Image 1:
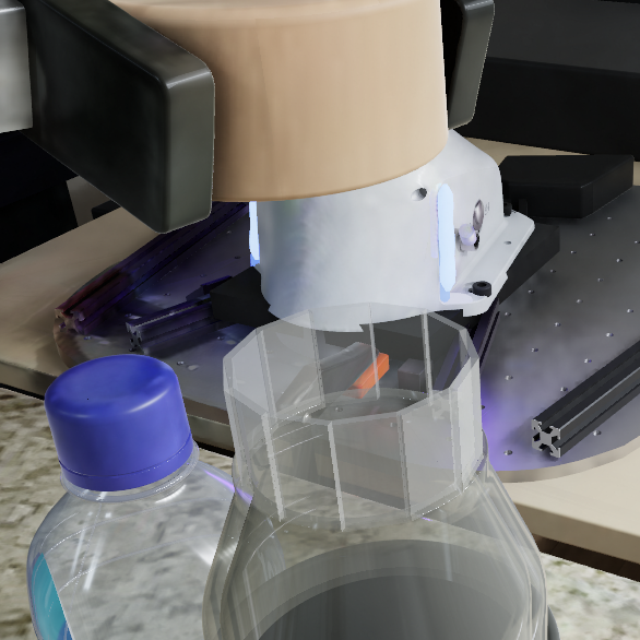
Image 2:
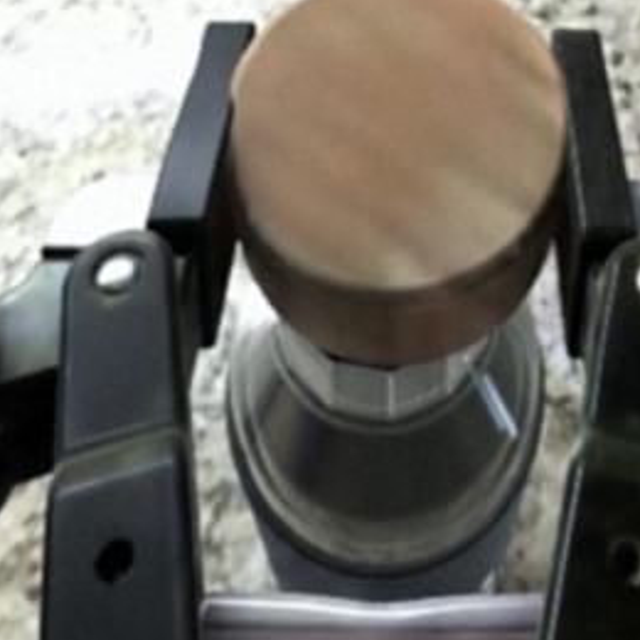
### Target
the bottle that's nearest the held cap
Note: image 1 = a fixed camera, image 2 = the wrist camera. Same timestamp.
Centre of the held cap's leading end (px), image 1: (286, 147)
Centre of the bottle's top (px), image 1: (351, 356)
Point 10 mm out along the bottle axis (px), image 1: (344, 300)
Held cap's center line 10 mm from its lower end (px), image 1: (276, 76)
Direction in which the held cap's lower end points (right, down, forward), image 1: [0.01, 0.85, 0.52]
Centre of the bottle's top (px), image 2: (383, 247)
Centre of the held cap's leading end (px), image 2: (398, 188)
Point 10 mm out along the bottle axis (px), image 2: (382, 221)
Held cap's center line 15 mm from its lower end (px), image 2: (398, 139)
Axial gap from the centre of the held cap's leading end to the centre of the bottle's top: 34 mm
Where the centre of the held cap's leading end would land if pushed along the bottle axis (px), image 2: (397, 281)
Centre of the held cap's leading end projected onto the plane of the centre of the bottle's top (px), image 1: (315, 353)
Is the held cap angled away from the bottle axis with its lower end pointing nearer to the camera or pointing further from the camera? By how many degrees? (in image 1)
Nearer, 1°
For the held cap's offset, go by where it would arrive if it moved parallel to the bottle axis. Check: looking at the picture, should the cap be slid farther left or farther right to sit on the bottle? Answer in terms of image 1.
Farther right
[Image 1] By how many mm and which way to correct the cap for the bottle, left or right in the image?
6 mm right
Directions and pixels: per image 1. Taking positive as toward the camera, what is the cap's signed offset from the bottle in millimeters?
-2 mm
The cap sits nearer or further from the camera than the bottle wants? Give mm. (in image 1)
Further, 2 mm.
